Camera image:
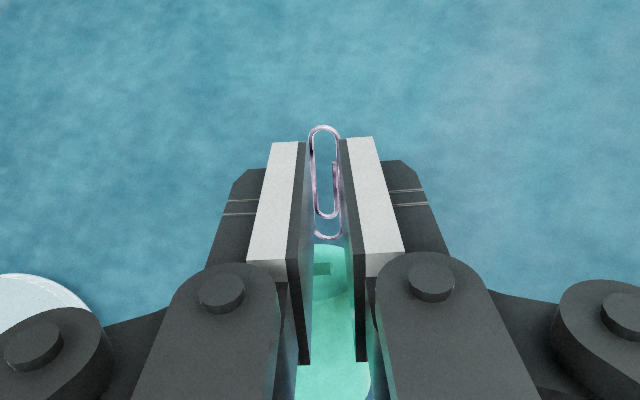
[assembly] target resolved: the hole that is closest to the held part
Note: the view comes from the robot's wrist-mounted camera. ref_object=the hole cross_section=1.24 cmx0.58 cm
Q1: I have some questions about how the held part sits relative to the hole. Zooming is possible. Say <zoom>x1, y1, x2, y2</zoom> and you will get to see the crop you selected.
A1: <zoom>200, 110, 430, 340</zoom>
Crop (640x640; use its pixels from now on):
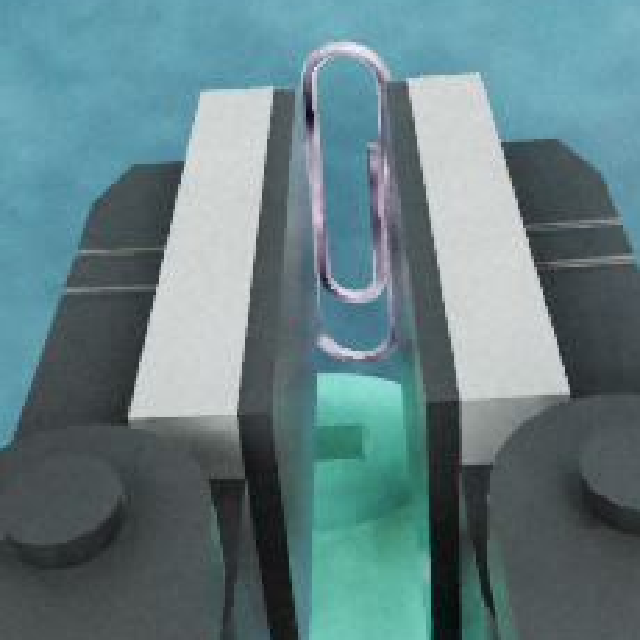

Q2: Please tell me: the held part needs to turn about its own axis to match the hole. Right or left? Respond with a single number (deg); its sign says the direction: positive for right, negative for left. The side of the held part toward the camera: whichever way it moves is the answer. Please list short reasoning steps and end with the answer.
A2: Across its leading end, its midline runs from [322, 359] to [393, 364]
Matched to the hole, that would run from [321, 364] to [393, 359]
So it's rolled about 13° left
=> 13

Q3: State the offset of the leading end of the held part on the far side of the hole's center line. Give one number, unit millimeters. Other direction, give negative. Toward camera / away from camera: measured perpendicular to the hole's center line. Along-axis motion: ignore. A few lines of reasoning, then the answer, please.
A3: Leading end at [357, 362], hole at [297, 444]
Gap along the axis ≈ 6.3 mm
Pushed straight in, it lands at [362, 428]
Its miss has a component of 10.7 px to the far side
Scale that way ≈ 5.82 px/mm
Offset = 10.7 / 5.82 = 1.8 mm
=> 1.8

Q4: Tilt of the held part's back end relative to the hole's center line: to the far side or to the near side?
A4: near side

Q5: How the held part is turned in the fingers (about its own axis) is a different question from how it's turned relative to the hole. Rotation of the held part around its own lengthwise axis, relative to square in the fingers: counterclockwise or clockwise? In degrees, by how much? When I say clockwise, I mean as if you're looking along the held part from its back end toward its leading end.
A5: clockwise, 12°

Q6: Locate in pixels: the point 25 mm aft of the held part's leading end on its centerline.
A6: [339, 91]

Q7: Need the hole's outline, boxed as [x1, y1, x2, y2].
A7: [221, 422, 372, 467]

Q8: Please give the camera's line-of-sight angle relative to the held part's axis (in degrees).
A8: 51°

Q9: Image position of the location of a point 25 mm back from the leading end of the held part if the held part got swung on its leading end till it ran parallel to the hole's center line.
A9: [336, 66]

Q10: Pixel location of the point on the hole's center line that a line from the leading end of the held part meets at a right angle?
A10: [291, 377]

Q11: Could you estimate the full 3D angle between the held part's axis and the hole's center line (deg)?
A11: 13°
